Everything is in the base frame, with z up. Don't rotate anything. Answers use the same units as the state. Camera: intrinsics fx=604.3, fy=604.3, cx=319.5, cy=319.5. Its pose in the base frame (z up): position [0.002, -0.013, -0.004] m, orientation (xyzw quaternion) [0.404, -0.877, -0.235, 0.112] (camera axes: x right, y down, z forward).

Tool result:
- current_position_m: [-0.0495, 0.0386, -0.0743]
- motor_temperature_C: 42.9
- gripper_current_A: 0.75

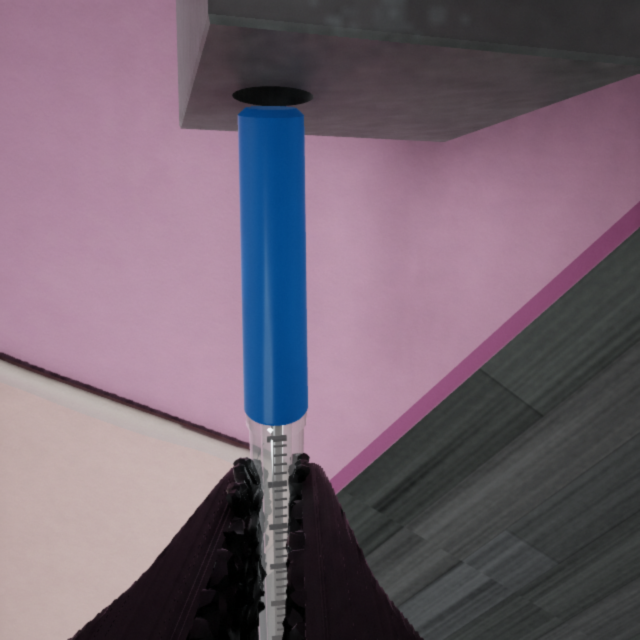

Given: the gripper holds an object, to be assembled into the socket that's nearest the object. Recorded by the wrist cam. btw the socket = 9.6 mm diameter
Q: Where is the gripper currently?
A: [-0.0495, 0.0386, -0.0743]
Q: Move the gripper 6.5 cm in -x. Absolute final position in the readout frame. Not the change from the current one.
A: [-0.1145, 0.0386, -0.0743]
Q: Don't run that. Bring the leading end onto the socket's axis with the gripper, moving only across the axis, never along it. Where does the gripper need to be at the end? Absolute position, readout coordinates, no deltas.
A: [-0.0501, 0.0389, -0.0758]
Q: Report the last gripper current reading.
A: 0.75 A
